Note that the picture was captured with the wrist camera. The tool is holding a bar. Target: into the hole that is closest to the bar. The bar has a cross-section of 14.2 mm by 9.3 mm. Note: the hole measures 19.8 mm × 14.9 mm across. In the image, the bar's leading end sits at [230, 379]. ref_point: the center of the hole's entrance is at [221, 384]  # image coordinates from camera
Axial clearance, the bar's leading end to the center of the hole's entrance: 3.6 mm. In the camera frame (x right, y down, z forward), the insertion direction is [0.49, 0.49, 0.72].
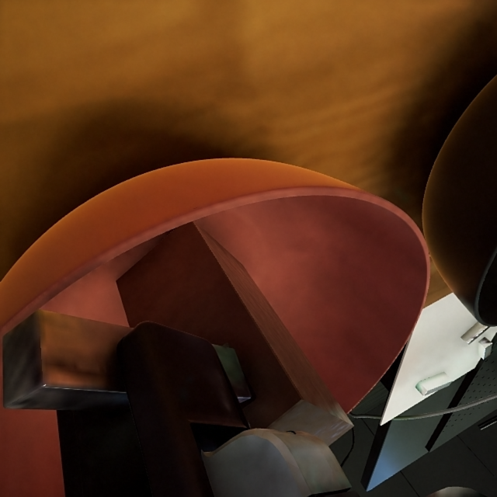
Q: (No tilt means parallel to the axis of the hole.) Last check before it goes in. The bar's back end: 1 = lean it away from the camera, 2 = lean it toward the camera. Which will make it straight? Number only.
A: 1

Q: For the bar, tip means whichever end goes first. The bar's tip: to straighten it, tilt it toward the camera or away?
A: Toward, by 3°.

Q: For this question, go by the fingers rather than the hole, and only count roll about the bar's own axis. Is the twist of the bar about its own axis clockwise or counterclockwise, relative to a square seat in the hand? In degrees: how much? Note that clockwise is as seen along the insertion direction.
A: Clockwise, 10°

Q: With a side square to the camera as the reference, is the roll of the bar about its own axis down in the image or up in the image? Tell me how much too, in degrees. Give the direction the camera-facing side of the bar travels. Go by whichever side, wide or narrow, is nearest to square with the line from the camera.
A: Up, 30°

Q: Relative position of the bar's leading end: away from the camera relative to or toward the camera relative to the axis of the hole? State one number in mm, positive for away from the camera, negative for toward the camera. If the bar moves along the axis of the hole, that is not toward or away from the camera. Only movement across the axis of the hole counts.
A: -5

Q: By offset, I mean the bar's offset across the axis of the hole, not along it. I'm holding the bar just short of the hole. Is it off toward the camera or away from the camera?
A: It's off toward the camera.

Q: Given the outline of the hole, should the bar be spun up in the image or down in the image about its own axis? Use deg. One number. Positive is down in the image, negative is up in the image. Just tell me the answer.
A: -12

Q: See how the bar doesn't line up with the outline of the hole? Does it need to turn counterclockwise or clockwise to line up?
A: counterclockwise

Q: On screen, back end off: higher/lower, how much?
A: Lower, 10°

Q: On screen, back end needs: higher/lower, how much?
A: Higher, 10°

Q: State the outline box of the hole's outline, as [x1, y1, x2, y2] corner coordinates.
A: [190, 341, 257, 432]

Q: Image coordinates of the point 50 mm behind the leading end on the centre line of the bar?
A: [64, 363]

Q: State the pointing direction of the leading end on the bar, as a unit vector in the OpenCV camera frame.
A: [0.50, 0.33, 0.80]

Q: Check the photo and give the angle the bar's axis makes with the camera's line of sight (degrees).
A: 33°

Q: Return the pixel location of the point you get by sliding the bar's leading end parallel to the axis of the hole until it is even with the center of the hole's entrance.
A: [236, 382]

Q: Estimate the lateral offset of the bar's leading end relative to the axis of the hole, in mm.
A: 5 mm
